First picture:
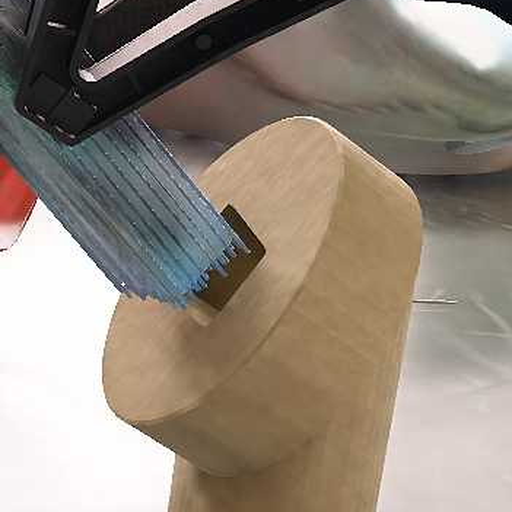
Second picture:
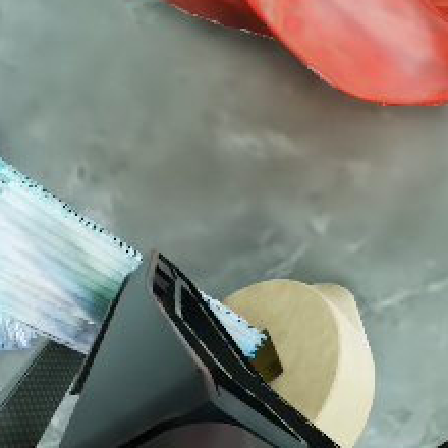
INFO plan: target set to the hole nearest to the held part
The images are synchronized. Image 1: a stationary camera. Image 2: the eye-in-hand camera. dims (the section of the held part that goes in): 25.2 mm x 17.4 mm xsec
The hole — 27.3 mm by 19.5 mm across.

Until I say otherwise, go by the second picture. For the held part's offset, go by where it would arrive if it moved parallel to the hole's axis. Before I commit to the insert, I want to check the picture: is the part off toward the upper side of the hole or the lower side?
It's off toward the upper side in the picture.

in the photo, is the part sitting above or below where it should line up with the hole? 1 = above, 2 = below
1

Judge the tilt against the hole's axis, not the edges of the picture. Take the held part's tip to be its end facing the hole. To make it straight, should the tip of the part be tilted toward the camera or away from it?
The tip should be tilted 13° toward the camera.

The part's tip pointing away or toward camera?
away

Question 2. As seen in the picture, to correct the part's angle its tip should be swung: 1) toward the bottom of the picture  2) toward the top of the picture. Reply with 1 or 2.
1

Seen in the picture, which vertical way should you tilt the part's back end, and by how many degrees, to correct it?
Up, 6°

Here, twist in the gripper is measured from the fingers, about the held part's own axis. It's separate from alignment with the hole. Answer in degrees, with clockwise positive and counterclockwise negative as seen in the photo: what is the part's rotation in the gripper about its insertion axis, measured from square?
-23°

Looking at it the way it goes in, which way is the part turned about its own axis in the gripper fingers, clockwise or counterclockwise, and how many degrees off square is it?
23° counterclockwise

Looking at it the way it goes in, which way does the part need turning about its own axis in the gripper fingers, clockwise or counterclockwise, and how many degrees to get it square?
23° clockwise

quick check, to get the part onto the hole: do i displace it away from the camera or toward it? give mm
toward the camera, 4 mm

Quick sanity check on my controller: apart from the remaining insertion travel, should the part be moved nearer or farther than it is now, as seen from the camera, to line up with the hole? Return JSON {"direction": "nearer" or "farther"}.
{"direction": "nearer"}

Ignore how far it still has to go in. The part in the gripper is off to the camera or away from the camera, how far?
Away from the camera, 4 mm.

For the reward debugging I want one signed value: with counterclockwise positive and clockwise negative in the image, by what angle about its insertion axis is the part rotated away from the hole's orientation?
21°

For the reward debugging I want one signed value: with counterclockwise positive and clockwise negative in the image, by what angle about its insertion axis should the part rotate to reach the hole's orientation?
-21°

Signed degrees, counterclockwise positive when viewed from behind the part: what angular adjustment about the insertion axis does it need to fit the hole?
-21
